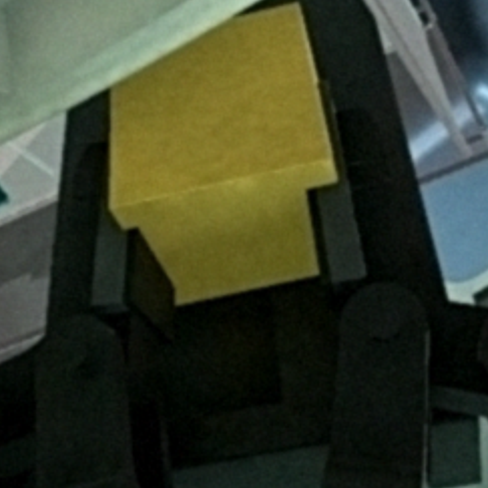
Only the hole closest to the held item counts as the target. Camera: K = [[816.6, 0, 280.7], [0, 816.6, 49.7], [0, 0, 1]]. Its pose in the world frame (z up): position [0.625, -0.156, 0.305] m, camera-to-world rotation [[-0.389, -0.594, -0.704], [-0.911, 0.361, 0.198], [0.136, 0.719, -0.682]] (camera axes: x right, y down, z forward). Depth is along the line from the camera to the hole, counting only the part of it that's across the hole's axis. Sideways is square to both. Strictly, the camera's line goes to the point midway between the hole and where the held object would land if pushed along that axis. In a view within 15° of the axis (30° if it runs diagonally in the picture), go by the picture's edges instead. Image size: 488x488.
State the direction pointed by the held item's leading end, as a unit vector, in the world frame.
[-0.98, 0.21, 0.00]
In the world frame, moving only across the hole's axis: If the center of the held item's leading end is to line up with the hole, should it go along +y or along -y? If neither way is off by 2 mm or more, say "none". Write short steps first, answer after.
Move right ≈ -23.3 mm, along [-0.20, -0.92, -0.34]
Move farther from the camera ≈ -11.3 mm, along [0.07, 0.33, -0.94]
y: -23.3 × -0.92 + -11.3 × 0.33 = 17.7 mm
=> +y
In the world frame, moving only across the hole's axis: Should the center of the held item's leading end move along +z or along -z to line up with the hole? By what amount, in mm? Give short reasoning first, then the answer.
Move right ≈ -23.3 mm, along [-0.20, -0.92, -0.34]
Move farther from the camera ≈ -11.3 mm, along [0.07, 0.33, -0.94]
z: -23.3 × -0.34 + -11.3 × -0.94 = 18.5 mm
=> +z, 18.5 mm
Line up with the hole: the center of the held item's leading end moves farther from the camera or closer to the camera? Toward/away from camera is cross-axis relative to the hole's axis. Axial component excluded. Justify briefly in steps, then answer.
Leading end at (255, 205), hole at (175, 318)
Gap along the axis ≈ 2.5 mm
Pushed straight in, it lands at (258, 212)
Its miss has a component of 50.8 px farther from the camera
Scale that way ≈ 4.5 px/mm
Offset = 50.8 / 4.5 = 11.3 mm
=> closer
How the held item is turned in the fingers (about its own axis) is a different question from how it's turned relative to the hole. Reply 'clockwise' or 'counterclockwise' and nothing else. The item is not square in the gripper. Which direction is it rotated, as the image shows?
counterclockwise
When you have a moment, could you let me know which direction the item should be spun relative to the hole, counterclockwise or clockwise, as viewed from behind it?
Clockwise
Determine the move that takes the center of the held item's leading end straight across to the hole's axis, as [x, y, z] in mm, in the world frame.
[3.8, 17.7, 18.5]
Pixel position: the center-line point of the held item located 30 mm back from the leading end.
(218, 115)
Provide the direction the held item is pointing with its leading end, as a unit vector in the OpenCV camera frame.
[0.19, 0.65, 0.73]
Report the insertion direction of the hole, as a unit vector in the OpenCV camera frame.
[0.19, 0.66, 0.73]
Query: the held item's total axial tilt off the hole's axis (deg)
0 deg
